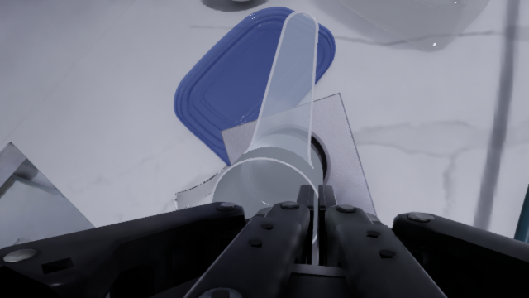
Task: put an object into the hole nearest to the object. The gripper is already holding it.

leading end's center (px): [281, 172]
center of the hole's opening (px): [288, 165]
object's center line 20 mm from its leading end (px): [275, 186]
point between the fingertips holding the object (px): [316, 208]
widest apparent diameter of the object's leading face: 81 px
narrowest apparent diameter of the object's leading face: 74 px
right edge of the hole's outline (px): [327, 166]
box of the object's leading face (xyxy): [242, 133, 322, 209]
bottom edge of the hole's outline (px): [288, 203]
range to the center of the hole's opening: 20.1 cm
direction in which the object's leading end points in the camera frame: [0.19, -0.27, 0.94]
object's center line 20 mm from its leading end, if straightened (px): [275, 178]
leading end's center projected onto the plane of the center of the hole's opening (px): [286, 168]
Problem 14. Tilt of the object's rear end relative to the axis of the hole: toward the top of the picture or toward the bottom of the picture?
down
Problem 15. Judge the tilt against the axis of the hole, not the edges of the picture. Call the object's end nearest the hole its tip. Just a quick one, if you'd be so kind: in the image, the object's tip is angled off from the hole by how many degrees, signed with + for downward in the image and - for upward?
-12°
